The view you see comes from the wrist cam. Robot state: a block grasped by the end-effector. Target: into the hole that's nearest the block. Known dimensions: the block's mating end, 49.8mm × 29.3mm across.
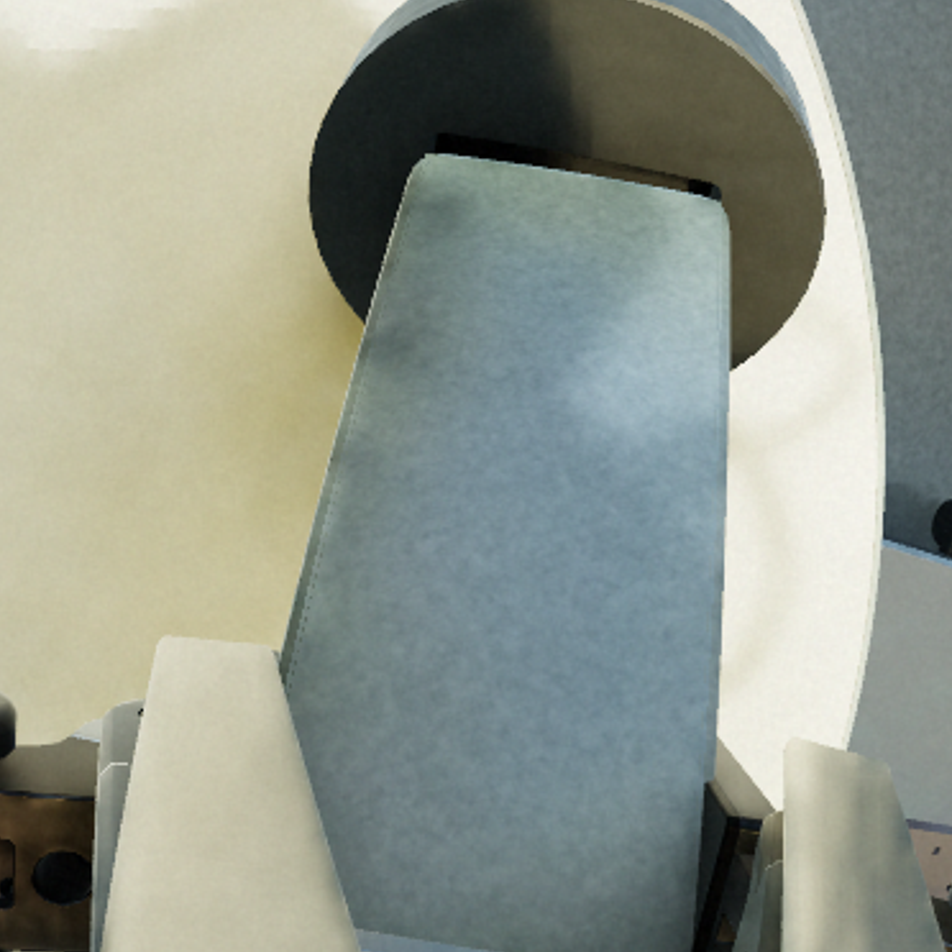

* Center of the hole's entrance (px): (563, 226)
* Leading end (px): (565, 233)
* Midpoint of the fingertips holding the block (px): (476, 760)
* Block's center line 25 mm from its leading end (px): (549, 342)
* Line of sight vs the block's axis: 42°
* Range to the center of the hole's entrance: 19.4 cm
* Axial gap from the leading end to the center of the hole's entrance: 14 mm
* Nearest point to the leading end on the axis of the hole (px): (558, 270)
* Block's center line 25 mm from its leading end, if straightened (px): (553, 325)
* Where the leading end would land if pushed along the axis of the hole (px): (570, 191)
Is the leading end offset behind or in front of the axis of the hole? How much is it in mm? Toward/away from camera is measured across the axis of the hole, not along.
8 mm in front
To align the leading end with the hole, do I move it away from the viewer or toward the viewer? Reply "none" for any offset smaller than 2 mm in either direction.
Away
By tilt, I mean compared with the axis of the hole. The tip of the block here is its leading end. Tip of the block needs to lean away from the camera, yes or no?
Yes
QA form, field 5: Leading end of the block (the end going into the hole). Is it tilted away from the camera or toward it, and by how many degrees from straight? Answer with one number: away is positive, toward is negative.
-8°
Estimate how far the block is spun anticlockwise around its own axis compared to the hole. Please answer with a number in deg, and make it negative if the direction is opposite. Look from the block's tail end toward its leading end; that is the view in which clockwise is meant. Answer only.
1
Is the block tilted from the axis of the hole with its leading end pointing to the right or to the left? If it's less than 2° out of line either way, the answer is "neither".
neither
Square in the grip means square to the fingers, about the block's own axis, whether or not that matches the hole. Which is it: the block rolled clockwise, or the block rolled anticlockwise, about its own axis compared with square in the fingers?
Anticlockwise
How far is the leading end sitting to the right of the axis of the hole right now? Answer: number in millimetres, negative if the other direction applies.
0
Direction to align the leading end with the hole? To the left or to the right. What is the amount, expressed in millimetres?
0 mm
